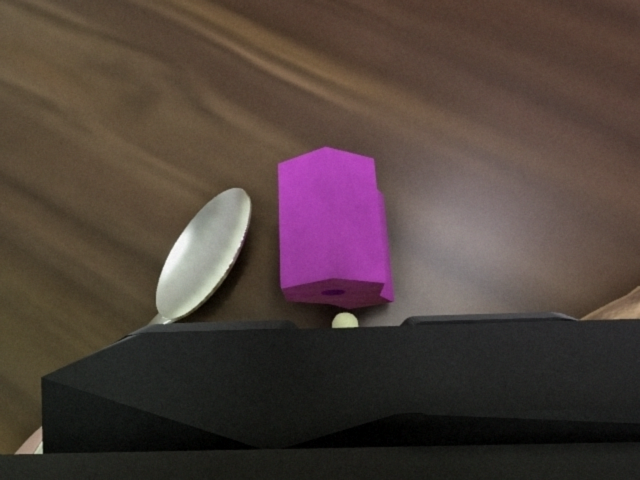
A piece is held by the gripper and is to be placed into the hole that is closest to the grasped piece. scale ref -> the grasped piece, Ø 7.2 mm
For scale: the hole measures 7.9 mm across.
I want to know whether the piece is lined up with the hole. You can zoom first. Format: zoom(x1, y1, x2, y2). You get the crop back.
zoom(280, 260, 380, 360)
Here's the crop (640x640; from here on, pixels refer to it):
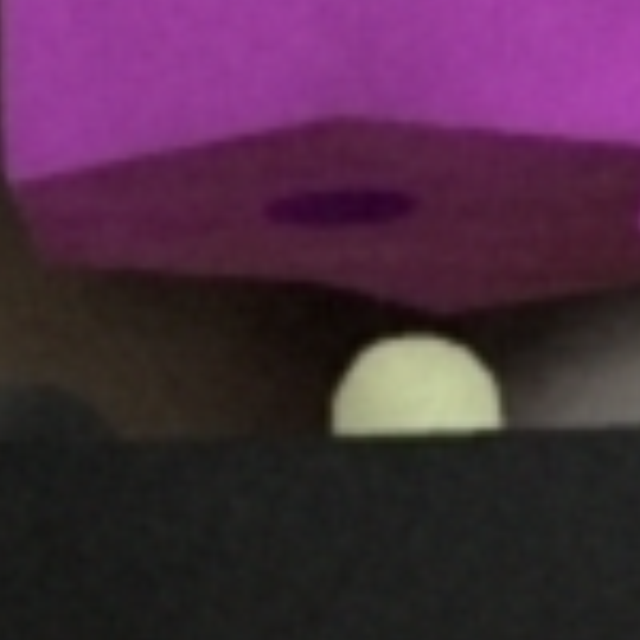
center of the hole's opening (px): (340, 208)
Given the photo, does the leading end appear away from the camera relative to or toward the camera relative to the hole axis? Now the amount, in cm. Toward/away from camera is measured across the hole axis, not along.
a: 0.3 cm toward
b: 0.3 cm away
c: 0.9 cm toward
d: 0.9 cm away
c
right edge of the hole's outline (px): (423, 203)
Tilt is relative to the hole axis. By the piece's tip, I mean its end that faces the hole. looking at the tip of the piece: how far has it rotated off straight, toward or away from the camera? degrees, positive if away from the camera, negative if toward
+21°
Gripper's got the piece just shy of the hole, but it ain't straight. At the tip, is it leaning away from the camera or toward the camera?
Away
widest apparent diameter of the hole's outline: 161 px
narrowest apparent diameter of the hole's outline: 37 px
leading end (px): (415, 359)
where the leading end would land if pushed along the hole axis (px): (402, 161)
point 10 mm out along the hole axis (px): (352, 414)
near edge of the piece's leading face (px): (414, 319)
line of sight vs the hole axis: 77°
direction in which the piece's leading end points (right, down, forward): [0.00, -0.76, 0.65]
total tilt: 21°
